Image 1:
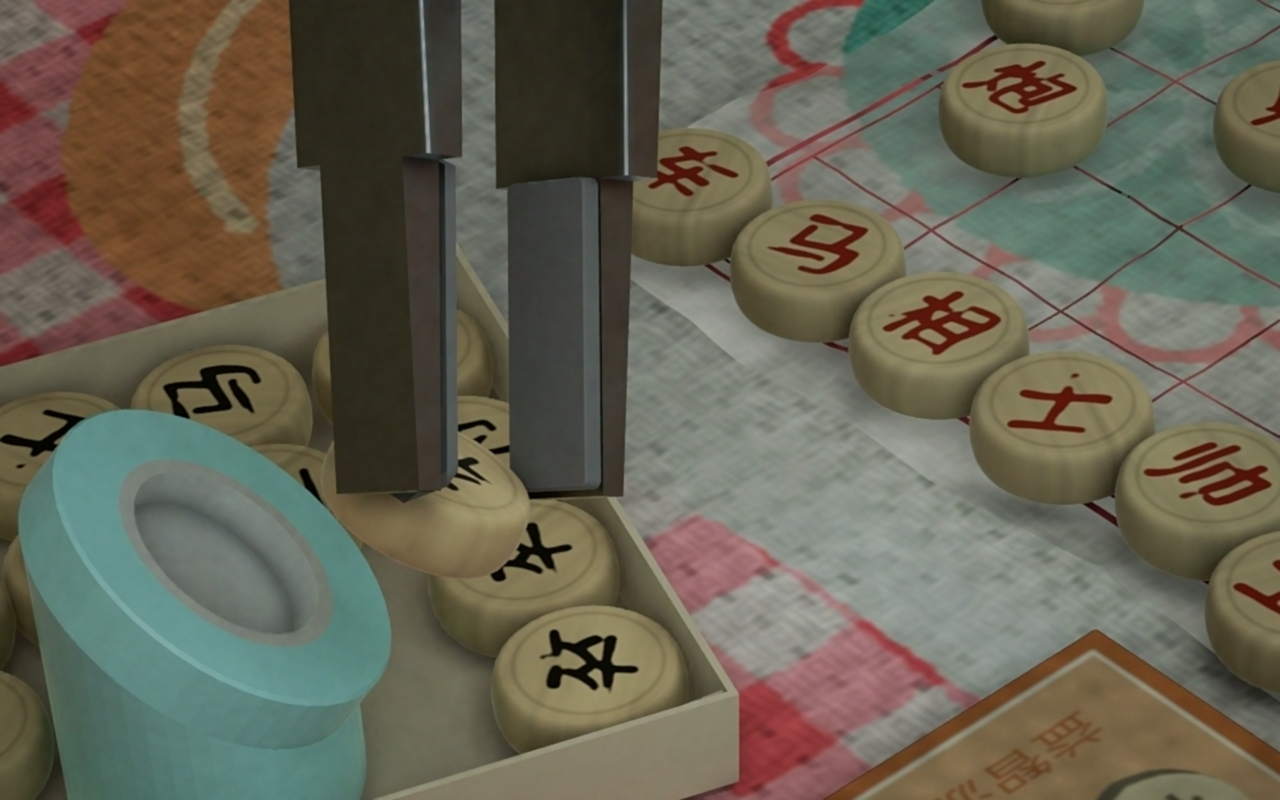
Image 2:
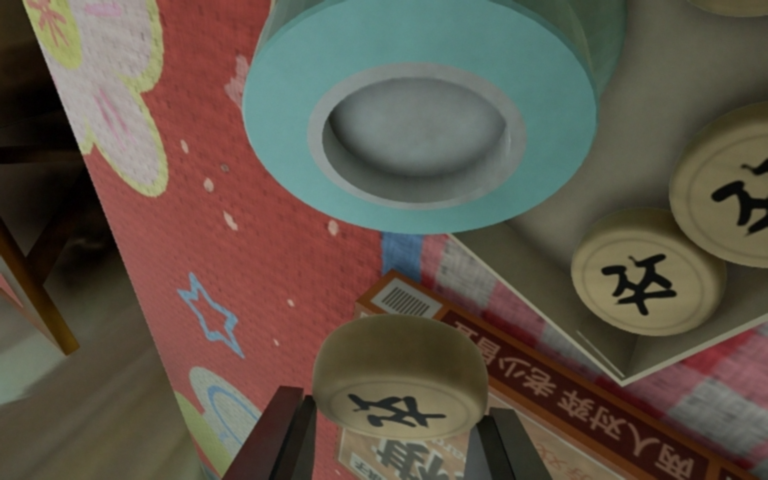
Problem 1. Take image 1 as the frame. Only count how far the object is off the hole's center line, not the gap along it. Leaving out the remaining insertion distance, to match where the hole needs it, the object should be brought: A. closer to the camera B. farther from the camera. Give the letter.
B
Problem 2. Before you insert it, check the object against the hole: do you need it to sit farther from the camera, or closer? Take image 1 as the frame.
Farther
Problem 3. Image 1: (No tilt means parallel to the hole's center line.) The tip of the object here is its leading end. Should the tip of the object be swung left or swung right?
It should be swung left.
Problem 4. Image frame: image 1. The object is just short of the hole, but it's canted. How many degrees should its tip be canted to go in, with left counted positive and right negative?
+11.3°
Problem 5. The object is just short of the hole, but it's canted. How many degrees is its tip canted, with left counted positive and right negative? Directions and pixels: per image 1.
-11.3°
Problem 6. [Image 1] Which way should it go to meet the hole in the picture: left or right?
Left
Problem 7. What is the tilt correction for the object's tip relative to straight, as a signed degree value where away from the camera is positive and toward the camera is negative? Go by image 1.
+6.3°
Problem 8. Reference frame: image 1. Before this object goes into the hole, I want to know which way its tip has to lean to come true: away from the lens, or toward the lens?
Away from the lens
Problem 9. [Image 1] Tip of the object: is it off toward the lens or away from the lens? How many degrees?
Toward the lens, 6.3°
